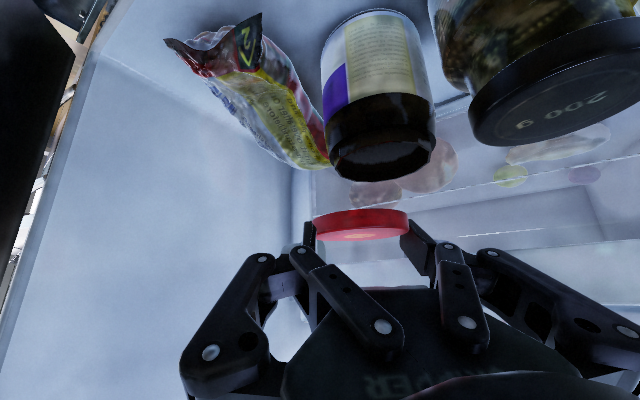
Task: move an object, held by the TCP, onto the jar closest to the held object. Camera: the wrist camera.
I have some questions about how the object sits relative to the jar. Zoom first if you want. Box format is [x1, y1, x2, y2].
[200, 80, 440, 320]
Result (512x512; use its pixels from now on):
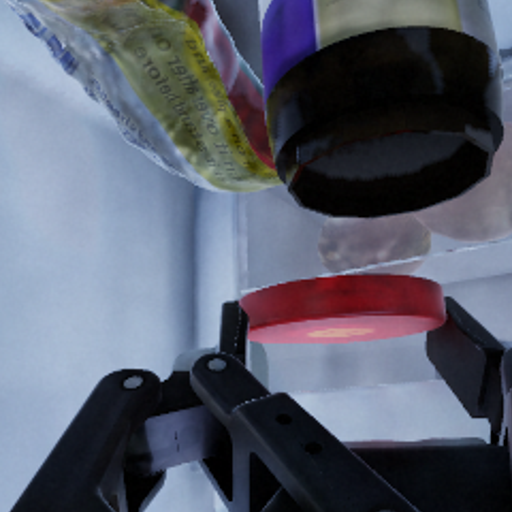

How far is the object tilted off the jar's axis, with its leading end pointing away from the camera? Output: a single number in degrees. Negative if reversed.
-1

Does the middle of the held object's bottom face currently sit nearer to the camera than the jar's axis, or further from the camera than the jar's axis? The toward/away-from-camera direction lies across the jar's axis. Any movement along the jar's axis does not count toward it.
Further
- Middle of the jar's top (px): (387, 182)
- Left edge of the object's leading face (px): (240, 306)
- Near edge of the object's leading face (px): (328, 275)
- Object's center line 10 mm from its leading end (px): (340, 329)
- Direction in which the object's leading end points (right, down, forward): [-0.04, -0.96, 0.28]
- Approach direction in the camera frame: [-0.04, -0.95, 0.30]

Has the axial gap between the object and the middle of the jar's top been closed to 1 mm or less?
No
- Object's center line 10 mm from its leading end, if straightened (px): (339, 329)
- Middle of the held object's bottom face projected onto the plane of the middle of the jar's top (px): (330, 216)
